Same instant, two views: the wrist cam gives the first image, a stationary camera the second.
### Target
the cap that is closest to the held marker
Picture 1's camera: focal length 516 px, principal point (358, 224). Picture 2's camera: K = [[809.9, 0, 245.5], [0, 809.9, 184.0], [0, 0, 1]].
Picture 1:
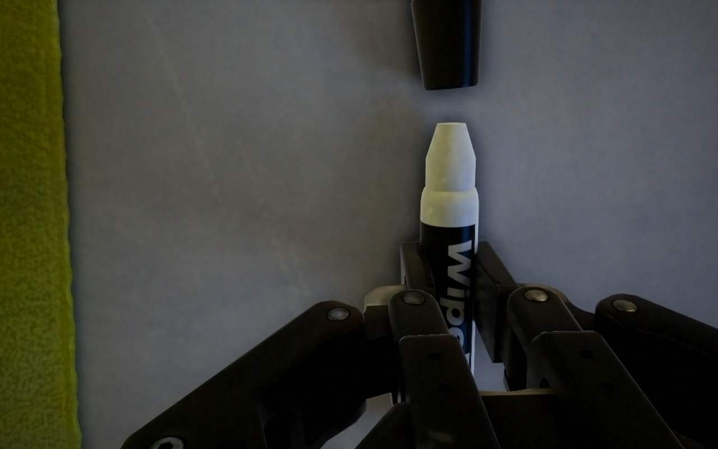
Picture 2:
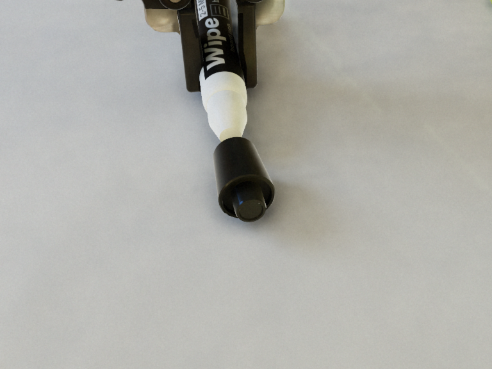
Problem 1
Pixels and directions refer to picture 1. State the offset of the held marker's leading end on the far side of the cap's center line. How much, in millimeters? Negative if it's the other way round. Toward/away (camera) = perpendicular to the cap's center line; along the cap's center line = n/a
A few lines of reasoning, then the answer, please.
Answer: Picture 1: leading end at (451, 123), cap at (450, 86)
Picture 2: leading end at (230, 136), cap at (234, 154)
Let g be the gap along the axis, d the offset away from picture 1's camera, and s the offset to the right in picture 1
s ≈ -0.4 mm
In picture 1 it looks 10.4 mm out along the axis: 1.0 g - 0.05 d = 10.4
In picture 2 it looks 6.5 mm out along the axis: 0.63 g - 0.73 d + 0.26 s = 6.5
Solving: g = 10.4 mm, d = -0.1 mm
Answer: -0.1

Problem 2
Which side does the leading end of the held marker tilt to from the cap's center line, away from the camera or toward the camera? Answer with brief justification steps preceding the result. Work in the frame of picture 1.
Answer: Leading end at (451, 123)
50 mm back along its center line: (447, 286)
If it were straight, that would be at (459, 283)
The difference has a component of 3.4 px toward the camera
At about 1.32 px/mm, that's 3.4 / 1.32 = 2.6 mm
Its back end leans asin(2.6 / 50) = 3° that way, so its leading end points away from the camera
Answer: Away
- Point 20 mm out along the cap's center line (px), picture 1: (454, 156)
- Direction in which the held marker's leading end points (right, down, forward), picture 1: [-0.02, -0.97, -0.26]
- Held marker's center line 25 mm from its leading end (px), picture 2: (224, 95)
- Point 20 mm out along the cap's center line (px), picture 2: (224, 121)
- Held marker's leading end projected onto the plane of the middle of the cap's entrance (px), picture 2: (235, 154)
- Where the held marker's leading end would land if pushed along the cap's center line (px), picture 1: (449, 86)

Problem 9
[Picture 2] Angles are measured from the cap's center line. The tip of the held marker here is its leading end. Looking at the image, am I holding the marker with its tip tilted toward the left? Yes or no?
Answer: Yes
